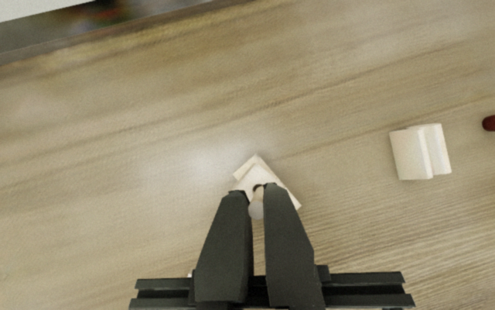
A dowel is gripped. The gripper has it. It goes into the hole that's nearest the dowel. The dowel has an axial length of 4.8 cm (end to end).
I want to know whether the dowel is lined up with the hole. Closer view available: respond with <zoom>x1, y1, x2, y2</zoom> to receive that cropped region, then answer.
<zoom>210, 140, 310, 240</zoom>
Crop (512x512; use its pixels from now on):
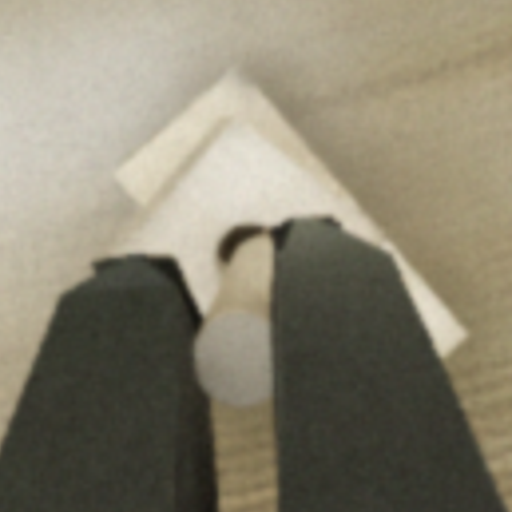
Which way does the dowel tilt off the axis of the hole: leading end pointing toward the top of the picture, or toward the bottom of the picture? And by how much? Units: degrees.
Up, 1 degree
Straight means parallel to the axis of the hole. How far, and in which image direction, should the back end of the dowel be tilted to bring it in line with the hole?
9° to the right
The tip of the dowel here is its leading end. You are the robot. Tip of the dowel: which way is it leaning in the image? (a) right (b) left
a
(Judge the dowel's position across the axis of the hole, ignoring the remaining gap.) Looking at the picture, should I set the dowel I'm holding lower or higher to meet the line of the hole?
higher
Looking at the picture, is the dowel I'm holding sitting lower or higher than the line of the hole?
lower
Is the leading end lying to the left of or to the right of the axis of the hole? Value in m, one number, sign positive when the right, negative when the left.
0.002
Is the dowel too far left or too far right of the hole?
right
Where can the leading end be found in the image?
(263, 268)
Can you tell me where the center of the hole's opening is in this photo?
(249, 256)
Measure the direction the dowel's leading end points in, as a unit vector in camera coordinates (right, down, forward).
[0.12, 0.01, 0.99]
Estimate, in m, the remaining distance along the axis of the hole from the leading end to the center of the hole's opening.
Unclear from nearly end-on: about 0.000 to 0.007 m. A look from the side would settle it.
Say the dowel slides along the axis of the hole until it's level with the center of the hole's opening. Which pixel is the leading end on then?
(260, 263)
